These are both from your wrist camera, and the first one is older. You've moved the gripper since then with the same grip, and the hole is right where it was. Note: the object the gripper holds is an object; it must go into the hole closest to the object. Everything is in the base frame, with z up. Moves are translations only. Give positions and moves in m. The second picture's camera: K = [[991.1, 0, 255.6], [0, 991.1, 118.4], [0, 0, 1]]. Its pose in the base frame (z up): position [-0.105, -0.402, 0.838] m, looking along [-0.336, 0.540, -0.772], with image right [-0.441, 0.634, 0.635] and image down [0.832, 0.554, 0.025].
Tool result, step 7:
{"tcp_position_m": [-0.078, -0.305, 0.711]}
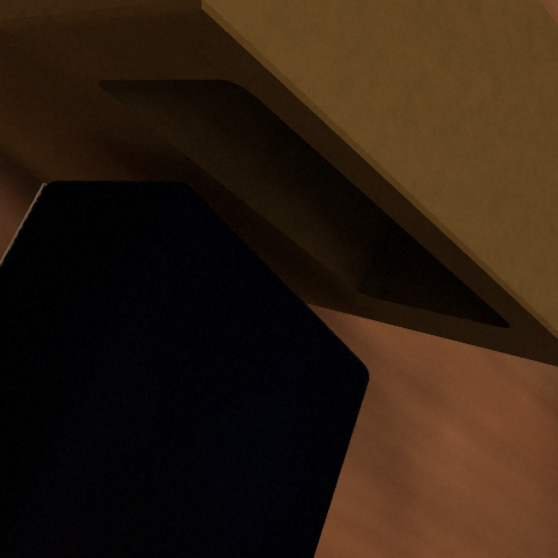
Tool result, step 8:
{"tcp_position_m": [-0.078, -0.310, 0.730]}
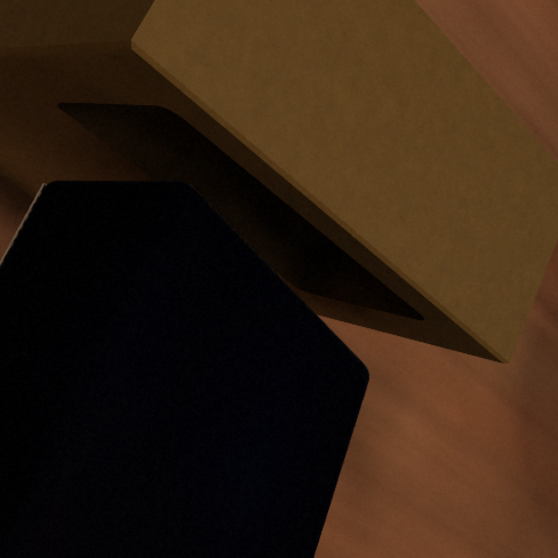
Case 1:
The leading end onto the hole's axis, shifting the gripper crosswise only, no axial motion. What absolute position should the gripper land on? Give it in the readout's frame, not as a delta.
[-0.078, -0.317, 0.738]
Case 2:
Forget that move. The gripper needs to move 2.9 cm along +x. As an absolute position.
[-0.049, -0.310, 0.730]
